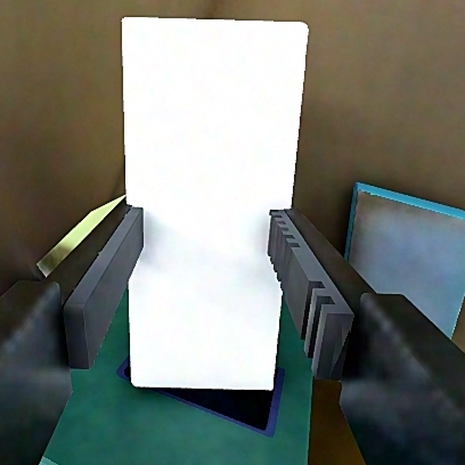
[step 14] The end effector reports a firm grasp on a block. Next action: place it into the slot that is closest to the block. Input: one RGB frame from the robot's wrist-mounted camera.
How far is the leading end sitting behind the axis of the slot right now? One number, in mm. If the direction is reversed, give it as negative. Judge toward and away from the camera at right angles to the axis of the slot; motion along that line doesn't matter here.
-0.5
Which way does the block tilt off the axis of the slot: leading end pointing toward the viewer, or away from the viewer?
Toward
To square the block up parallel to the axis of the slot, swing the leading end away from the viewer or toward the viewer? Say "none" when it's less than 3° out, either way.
Away
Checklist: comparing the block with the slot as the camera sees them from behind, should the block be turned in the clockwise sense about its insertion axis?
Yes
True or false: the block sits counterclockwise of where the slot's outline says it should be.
True.
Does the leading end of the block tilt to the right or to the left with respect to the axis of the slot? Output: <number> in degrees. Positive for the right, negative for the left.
0
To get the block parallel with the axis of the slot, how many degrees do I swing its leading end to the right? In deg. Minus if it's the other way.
0
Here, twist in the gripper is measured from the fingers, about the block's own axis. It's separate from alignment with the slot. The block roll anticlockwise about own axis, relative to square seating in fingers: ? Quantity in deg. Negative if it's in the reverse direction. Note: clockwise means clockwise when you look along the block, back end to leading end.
1
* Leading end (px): (202, 367)
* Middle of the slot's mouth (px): (200, 371)
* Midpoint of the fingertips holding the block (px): (207, 212)
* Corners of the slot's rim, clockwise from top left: (155, 330), (278, 369), (265, 431), (120, 374)
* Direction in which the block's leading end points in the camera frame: [-0.02, 0.98, 0.20]
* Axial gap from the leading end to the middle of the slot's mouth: 2.2 mm
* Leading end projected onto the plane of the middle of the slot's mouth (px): (201, 373)
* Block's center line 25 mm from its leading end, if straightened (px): (204, 303)
